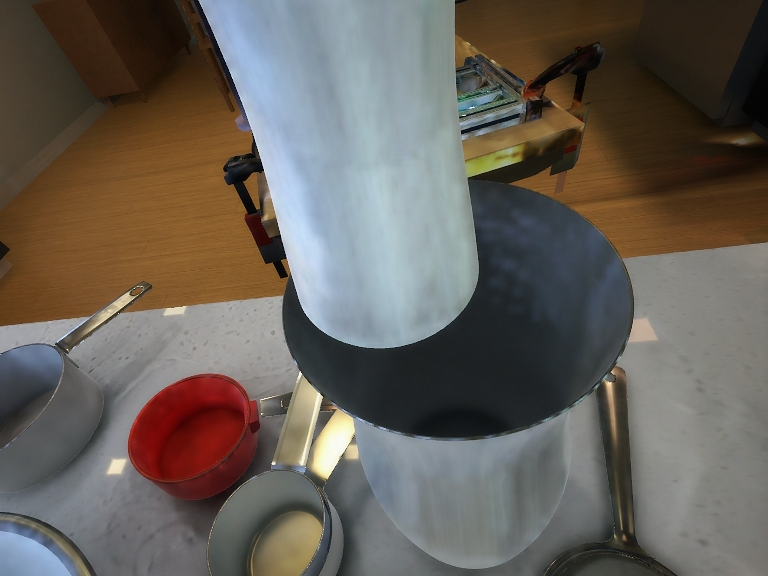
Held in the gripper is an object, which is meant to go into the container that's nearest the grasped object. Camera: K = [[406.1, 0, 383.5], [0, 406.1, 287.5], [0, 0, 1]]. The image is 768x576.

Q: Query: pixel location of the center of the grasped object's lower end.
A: (386, 272)

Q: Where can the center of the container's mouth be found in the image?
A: (442, 276)

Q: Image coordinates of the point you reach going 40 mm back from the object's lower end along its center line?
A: (354, 116)

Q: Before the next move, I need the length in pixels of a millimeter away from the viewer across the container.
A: 3.0

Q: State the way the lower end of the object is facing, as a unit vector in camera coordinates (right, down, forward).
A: [0.13, 0.59, 0.79]

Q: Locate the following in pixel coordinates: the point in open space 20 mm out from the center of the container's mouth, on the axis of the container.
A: (435, 209)

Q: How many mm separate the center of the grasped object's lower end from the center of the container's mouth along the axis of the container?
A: 3.8 mm

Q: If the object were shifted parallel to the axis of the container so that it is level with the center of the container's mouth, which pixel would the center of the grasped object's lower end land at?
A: (389, 283)

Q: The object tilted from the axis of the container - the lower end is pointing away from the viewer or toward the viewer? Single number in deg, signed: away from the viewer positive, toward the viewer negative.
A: +5.7

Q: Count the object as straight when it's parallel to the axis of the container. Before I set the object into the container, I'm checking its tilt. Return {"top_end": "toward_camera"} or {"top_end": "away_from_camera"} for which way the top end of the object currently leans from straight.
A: {"top_end": "toward_camera"}

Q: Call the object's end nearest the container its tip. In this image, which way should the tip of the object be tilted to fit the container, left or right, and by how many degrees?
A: Right, 1.8 degrees

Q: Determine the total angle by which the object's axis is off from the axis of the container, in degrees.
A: 5.9 degrees
